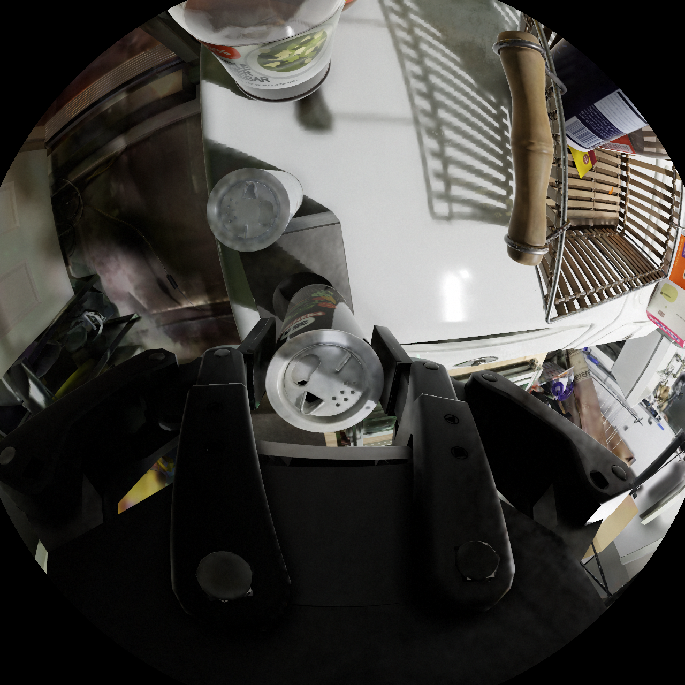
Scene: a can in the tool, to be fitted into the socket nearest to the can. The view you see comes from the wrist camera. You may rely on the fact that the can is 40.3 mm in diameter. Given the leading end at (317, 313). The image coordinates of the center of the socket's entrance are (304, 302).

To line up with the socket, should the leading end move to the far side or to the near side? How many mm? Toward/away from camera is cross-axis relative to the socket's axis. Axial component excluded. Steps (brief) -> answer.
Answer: Leading end at (317, 313), socket at (304, 302)
Gap along the axis ≈ 6.1 mm
Pushed straight in, it lands at (317, 309)
Its miss has a component of 7.6 px to the far side
Scale that way ≈ 1.31 px/mm
Offset = 7.6 / 1.31 = 5.8 mm
=> 5.8 mm to the near side
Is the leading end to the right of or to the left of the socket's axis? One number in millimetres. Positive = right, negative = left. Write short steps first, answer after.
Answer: Leading end at (317, 313), socket at (304, 302)
Gap along the axis ≈ 6.1 mm
Pushed straight in, it lands at (317, 309)
Its miss has a component of 12.3 px right
Scale that way ≈ 1.48 px/mm
Offset = 12.3 / 1.48 = 8.3 mm
=> 8.3
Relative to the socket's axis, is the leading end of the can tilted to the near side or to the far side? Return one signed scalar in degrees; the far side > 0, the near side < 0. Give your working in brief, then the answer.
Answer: If it were straight, the can would be seen about 30° from end-on
It's seen about 15° from end-on
Its rear end leans 30 - 15 = 15° to the near side, so its leading end points to the far side
=> 15
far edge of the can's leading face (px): (319, 342)
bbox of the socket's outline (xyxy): [272, 272, 337, 329]
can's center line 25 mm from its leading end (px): (319, 325)
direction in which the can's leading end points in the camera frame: [-0.11, -0.37, 0.92]
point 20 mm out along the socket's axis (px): (304, 317)
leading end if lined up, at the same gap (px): (304, 306)
